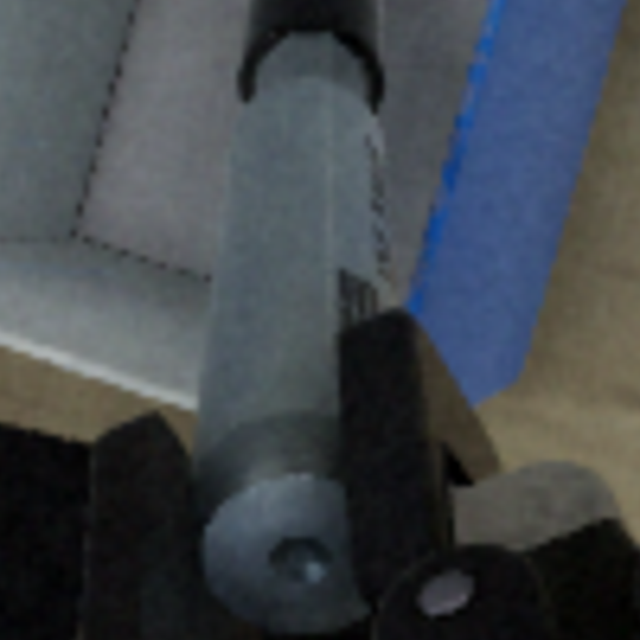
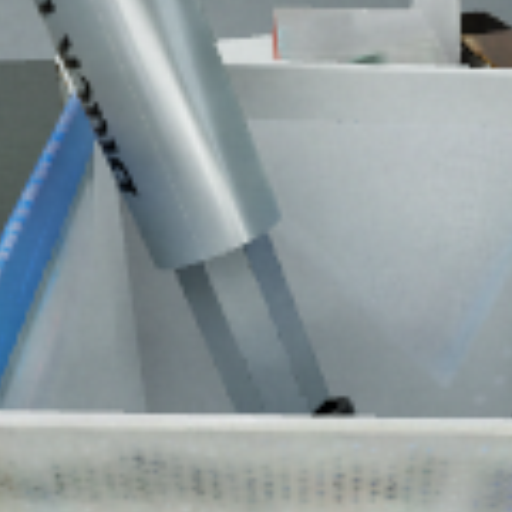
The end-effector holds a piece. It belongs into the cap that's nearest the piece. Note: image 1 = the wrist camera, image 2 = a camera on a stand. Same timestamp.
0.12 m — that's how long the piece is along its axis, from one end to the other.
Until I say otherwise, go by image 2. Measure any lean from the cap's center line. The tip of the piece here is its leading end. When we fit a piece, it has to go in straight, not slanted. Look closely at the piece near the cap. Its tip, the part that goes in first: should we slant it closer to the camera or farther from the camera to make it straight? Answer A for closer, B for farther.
A
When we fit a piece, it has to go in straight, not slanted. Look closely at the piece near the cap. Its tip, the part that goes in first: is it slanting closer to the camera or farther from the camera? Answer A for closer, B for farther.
B
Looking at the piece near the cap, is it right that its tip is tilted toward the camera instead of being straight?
No
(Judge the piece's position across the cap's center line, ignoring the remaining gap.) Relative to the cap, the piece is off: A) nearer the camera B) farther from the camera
A
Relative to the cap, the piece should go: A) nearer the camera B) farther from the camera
B
